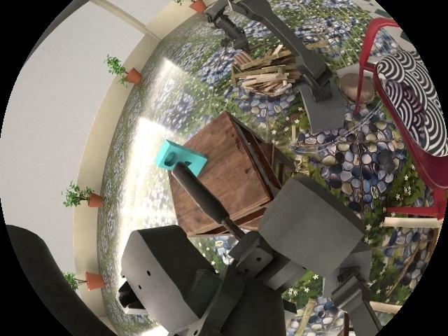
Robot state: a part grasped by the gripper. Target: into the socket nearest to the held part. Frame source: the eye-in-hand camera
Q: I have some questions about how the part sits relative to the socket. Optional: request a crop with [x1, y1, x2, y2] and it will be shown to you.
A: [130, 120, 230, 220]
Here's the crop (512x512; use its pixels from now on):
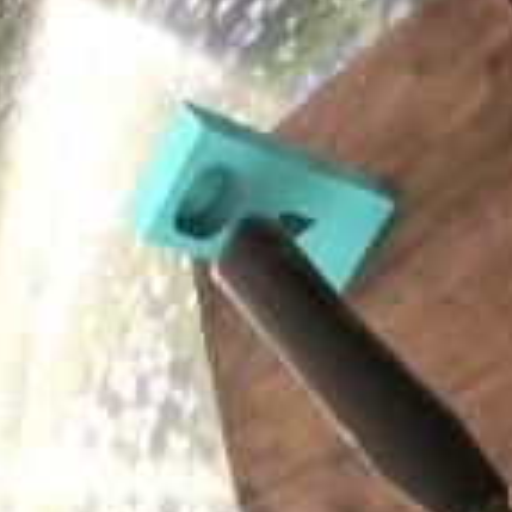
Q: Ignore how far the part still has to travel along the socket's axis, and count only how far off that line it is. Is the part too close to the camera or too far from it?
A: Too far
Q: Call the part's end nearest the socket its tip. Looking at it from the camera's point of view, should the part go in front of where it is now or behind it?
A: front
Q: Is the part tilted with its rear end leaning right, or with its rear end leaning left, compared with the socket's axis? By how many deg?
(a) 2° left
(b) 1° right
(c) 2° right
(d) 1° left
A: c
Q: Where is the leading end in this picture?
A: (244, 247)
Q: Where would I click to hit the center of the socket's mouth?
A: (210, 202)
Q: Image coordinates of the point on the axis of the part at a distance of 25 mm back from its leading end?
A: (278, 288)
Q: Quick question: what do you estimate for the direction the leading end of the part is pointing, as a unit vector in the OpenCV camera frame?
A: [-0.63, -0.53, 0.56]
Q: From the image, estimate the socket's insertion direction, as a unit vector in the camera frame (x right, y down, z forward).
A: [-0.61, -0.53, 0.59]
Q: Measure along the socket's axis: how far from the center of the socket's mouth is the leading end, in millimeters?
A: 24 mm
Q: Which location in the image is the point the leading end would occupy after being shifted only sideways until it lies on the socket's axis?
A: (236, 237)
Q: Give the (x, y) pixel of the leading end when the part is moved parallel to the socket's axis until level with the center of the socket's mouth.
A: (218, 212)
